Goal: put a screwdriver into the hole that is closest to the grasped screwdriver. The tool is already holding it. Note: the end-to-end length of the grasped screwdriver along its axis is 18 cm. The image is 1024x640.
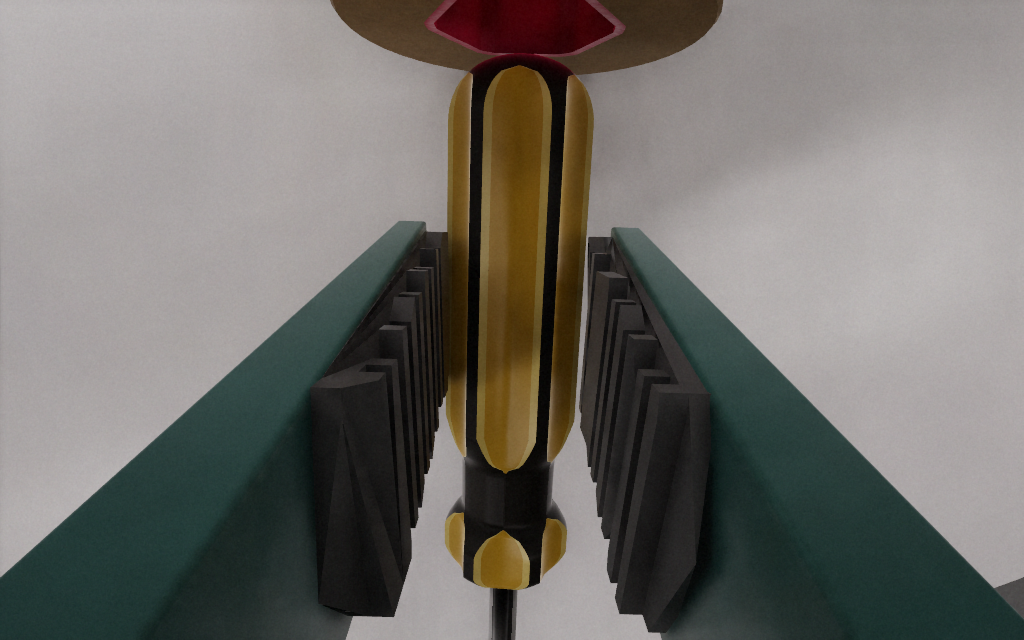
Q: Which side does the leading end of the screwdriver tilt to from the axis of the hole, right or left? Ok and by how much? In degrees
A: 0°

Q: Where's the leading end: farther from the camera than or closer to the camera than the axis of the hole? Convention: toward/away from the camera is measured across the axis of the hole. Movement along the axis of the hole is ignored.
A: farther

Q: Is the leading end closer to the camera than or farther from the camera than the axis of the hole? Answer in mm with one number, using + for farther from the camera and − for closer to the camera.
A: 2

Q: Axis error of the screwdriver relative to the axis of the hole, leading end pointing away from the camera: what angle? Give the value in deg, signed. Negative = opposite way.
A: -1

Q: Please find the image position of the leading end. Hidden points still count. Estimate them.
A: (523, 57)

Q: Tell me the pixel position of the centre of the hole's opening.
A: (524, 27)

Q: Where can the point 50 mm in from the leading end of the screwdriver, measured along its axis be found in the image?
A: (510, 395)

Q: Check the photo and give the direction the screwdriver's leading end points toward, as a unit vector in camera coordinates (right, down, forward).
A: [0.03, -0.98, -0.22]

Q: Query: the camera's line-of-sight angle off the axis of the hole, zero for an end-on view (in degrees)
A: 72°

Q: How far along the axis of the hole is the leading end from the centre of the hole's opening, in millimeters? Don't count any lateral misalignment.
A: 3 mm

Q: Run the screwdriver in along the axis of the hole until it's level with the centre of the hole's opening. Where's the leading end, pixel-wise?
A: (524, 33)
